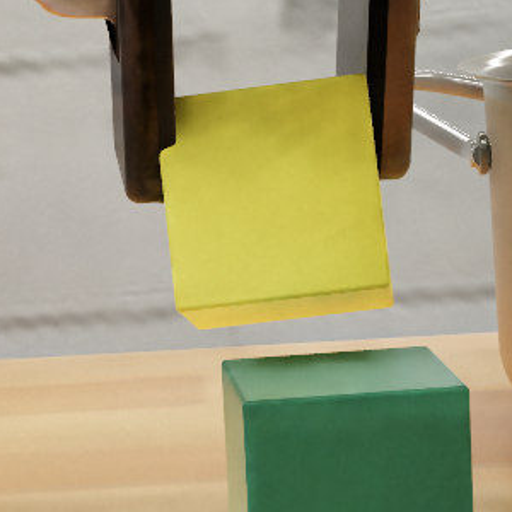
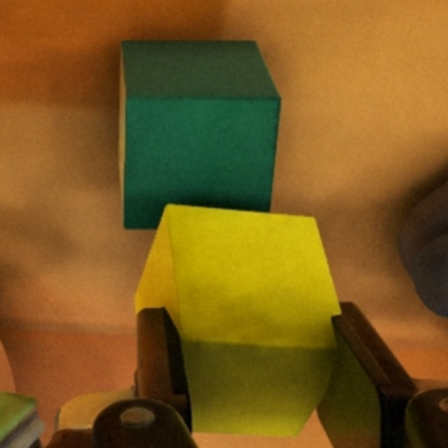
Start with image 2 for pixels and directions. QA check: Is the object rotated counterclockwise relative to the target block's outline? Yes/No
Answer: No
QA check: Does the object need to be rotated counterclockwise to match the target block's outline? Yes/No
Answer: Yes
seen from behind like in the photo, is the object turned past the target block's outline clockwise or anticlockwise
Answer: clockwise
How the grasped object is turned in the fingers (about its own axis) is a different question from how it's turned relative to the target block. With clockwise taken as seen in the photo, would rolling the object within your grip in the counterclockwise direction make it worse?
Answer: No
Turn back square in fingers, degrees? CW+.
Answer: -10.4°
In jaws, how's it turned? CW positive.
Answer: +10.4°
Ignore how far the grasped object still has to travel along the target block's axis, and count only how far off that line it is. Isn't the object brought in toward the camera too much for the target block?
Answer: No
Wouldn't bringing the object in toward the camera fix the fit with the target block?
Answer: Yes
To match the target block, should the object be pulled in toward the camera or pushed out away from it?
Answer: Pulled in
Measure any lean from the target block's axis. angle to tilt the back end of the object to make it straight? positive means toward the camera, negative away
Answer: +16.1°
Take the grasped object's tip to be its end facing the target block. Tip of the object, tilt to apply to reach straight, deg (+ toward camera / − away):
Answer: -16.1°
